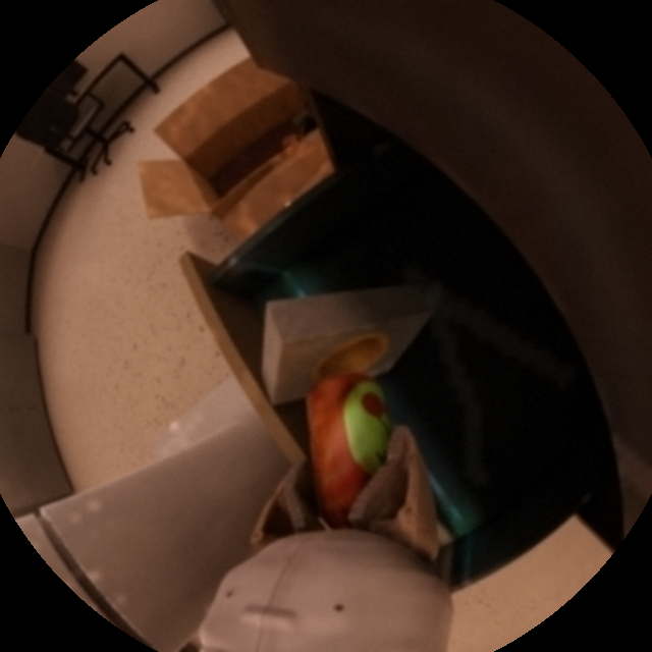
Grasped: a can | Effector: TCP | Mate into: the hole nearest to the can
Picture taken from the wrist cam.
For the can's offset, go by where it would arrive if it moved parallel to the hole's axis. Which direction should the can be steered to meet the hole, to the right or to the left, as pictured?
It should be steered to the right.

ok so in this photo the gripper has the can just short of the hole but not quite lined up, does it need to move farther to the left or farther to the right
farther to the right

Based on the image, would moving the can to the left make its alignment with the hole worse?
Yes

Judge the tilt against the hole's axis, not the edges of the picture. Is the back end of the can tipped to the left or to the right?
left

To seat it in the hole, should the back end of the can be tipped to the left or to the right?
right

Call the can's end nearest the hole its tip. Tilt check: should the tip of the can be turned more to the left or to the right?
left

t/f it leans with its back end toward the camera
true

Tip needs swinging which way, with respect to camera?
Toward the camera.
